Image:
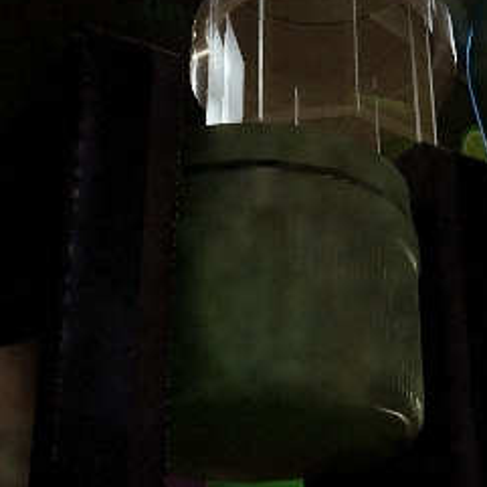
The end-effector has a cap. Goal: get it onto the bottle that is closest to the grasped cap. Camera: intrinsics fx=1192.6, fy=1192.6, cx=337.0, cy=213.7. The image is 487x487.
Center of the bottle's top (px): (325, 174)
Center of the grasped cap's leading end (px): (255, 201)
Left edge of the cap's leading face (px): (99, 203)
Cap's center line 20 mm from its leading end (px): (254, 441)
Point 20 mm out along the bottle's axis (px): (330, 391)
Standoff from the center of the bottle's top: 4.9 mm
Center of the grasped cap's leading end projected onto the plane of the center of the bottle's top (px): (255, 151)

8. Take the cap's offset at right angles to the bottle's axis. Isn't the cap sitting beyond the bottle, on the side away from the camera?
No

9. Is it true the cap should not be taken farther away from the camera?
No

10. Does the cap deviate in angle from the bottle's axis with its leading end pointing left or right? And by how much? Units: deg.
0°

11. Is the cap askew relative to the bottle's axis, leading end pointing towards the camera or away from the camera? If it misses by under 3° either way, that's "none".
Towards
